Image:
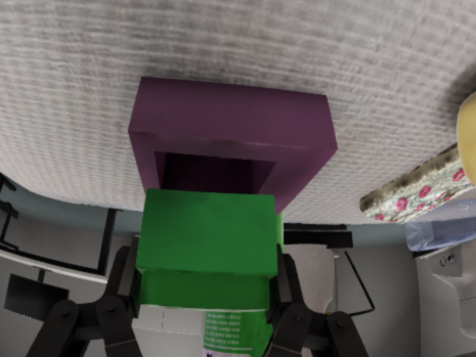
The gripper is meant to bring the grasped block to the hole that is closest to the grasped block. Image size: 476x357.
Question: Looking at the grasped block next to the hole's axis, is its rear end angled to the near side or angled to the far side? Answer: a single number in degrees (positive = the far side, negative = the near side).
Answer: -3
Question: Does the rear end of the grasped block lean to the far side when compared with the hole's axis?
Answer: No
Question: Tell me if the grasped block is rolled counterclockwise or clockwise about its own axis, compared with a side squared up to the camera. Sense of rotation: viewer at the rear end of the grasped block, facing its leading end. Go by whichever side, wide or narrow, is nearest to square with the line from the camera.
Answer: Clockwise
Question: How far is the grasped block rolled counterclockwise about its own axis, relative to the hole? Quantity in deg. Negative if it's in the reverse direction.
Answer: 2
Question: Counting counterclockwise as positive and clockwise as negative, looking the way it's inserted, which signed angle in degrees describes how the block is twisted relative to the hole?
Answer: 2°
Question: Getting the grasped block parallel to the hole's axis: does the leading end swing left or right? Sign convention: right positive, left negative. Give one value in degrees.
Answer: 1
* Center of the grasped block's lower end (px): [207, 214]
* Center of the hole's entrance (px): [210, 180]
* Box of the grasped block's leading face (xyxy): [146, 187, 274, 231]
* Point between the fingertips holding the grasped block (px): [205, 255]
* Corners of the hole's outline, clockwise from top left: [154, 150], [276, 161], [252, 201], [160, 194]
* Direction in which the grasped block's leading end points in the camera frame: [0.06, -0.79, 0.61]
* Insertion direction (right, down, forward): [0.07, -0.82, 0.56]
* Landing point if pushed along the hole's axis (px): [209, 180]
